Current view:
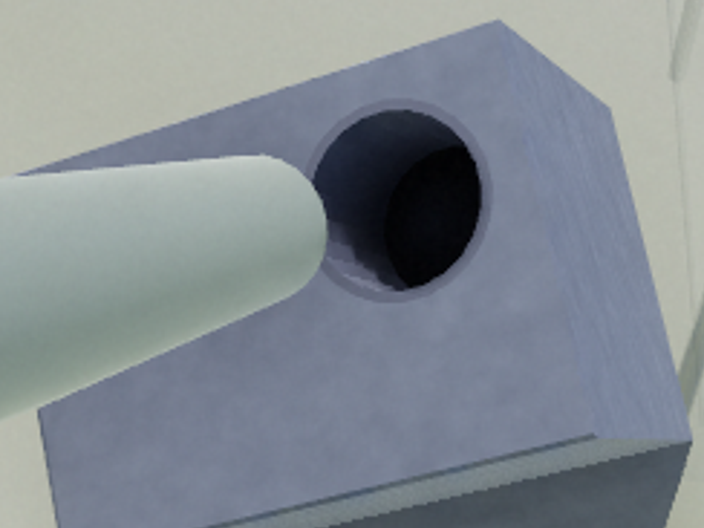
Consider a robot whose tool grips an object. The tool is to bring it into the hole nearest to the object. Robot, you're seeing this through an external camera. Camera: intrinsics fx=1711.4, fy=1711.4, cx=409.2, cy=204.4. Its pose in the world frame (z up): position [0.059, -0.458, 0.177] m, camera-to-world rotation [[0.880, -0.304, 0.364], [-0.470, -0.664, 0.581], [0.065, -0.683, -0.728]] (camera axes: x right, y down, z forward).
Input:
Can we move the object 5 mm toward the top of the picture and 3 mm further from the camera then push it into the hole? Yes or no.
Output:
No. Swing the object's back end 11° toward the top of the picture and 5° further from the camera, pivoting on its leading end. Then make that move, and guide it straight in.
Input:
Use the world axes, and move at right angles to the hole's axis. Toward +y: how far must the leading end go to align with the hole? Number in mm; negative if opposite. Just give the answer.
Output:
5
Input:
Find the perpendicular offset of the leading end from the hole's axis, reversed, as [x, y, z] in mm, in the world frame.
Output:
[1.1, 4.9, 2.8]
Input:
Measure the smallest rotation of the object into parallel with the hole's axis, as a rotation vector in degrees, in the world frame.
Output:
[-9, 7, -5]
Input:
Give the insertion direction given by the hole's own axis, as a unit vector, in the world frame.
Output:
[0.60, 0.29, -0.75]
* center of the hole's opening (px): [393, 200]
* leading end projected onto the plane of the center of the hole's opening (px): [406, 266]
